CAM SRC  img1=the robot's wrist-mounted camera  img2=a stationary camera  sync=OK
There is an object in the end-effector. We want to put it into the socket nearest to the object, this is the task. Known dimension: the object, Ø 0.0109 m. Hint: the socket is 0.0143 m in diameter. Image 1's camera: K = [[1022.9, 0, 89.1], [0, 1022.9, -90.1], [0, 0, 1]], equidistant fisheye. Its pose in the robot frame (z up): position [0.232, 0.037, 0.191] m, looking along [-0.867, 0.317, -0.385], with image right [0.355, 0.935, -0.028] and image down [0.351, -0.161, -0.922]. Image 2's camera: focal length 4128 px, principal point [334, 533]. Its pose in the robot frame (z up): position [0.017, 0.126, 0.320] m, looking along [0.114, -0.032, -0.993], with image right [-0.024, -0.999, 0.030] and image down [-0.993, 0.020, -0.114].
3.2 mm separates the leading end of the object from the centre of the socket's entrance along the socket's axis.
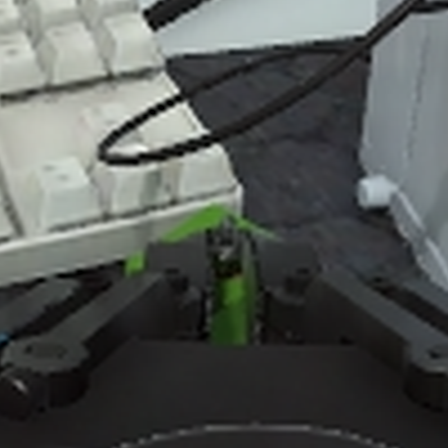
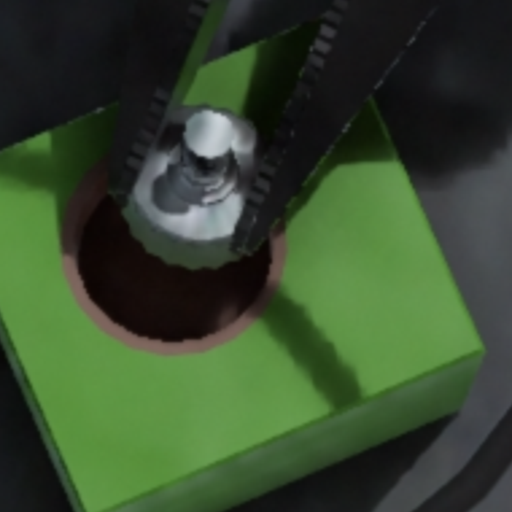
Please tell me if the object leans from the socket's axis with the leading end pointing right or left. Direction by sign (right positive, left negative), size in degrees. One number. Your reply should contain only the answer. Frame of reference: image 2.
-4.1
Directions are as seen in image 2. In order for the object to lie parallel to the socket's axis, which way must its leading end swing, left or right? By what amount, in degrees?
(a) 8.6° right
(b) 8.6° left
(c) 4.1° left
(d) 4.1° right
d
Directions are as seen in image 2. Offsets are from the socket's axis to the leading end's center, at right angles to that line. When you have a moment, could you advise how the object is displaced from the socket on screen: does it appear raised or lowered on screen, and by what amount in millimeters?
Raised, 2.5 mm
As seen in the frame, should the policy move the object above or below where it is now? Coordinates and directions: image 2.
Below
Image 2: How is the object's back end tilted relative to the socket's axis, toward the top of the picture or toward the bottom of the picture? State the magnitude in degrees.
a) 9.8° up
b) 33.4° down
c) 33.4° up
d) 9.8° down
a
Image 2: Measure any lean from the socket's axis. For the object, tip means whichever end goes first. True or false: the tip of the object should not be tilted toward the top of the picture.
False
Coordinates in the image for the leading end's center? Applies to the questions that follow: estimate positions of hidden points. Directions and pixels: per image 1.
[225, 255]
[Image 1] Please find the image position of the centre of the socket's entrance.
[226, 256]
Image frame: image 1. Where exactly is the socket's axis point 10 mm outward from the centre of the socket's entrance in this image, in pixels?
[228, 224]
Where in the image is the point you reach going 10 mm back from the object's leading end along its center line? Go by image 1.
[227, 228]
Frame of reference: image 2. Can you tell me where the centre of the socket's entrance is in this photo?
[173, 243]
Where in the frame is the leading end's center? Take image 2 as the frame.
[196, 200]
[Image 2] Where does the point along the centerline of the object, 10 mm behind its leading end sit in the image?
[206, 149]
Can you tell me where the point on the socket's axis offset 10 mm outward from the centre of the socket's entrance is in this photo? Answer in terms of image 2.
[172, 217]
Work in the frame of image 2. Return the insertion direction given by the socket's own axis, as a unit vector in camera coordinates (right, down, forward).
[-0.03, 0.11, 0.99]
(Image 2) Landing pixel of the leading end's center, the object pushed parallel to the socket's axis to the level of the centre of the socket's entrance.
[196, 209]
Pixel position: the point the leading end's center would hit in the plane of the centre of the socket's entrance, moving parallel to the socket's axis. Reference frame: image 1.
[224, 264]
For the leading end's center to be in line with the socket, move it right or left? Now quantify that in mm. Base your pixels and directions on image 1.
0.3 mm right
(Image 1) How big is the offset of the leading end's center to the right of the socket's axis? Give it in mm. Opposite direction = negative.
-0.3
